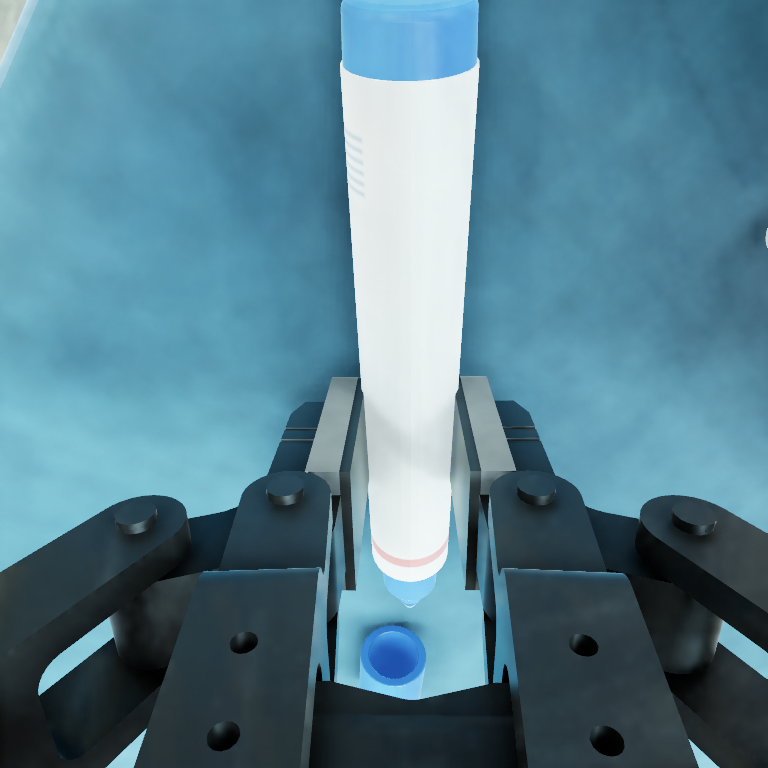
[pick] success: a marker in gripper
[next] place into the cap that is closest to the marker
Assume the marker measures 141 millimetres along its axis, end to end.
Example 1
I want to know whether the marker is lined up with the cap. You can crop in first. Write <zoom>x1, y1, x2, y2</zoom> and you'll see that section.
<zoom>330, 500, 540, 710</zoom>
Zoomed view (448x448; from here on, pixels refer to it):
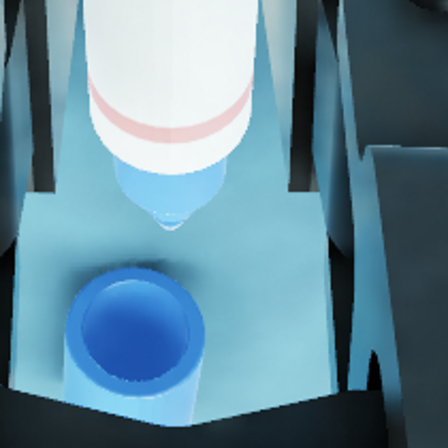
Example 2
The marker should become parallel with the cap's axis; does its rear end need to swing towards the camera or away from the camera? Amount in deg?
5 deg away
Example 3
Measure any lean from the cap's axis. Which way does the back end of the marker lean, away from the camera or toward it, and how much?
Toward the camera, 5 degrees.
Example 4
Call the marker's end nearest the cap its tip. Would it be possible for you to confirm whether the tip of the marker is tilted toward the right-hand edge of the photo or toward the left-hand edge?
It is tilted toward the right-hand edge.
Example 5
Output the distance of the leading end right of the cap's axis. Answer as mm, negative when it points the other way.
3
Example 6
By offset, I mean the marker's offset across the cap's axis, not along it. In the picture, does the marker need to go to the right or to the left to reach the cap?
It needs to go to the left.
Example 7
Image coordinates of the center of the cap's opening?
[135, 329]
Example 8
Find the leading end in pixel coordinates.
[170, 224]
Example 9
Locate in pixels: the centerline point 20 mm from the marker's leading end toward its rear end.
[170, 132]
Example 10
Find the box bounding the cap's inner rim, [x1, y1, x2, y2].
[84, 282, 187, 379]
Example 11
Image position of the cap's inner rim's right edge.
[187, 337]
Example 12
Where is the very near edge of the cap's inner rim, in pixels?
[129, 379]
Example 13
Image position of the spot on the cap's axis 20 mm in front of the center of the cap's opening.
[145, 242]
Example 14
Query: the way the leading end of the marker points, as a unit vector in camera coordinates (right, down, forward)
[0.03, 0.75, 0.66]
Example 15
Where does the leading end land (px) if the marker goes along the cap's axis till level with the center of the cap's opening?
[157, 329]
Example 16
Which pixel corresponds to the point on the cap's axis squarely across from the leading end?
[147, 224]
